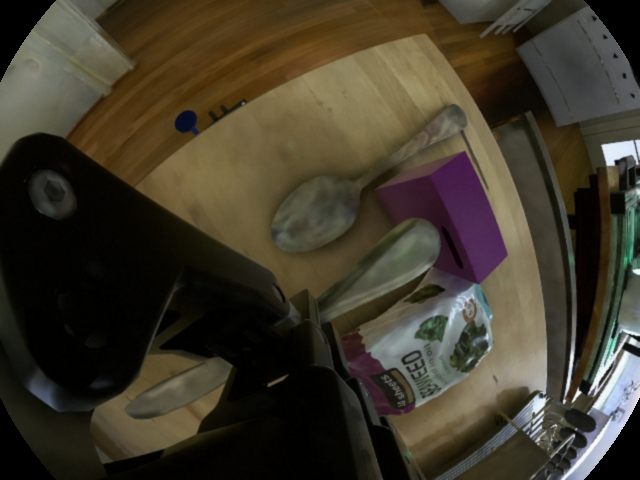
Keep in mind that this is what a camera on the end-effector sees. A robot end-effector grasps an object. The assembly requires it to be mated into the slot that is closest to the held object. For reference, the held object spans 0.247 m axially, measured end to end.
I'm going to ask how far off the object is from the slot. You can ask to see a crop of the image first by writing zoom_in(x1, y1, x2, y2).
zoom_in(280, 100, 510, 330)
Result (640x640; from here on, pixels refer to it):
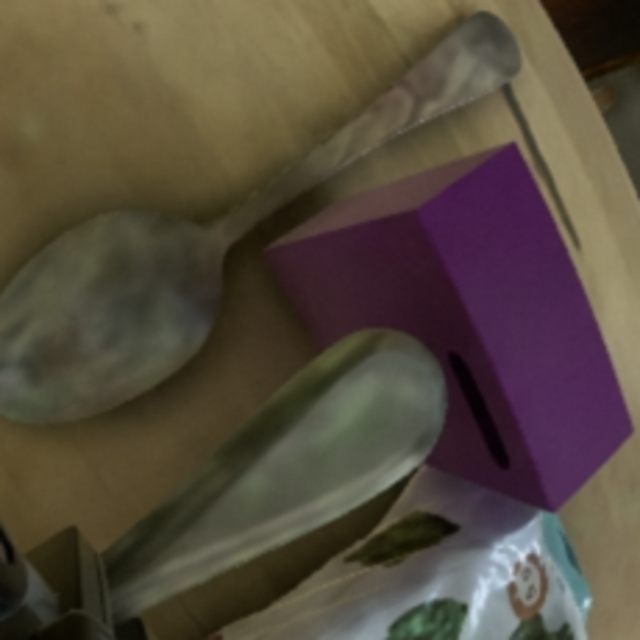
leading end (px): (436, 362)
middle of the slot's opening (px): (480, 412)
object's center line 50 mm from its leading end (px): (194, 537)
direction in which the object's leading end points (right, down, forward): [0.82, -0.57, -0.03]
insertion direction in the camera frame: [0.83, -0.56, 0.04]
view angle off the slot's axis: 64°
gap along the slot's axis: 6.4 mm
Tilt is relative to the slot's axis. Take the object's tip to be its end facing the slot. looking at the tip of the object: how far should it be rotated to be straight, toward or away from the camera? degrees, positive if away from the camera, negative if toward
+4°
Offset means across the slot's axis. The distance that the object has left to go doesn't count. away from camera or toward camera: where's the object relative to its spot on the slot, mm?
toward camera, 11.1 mm
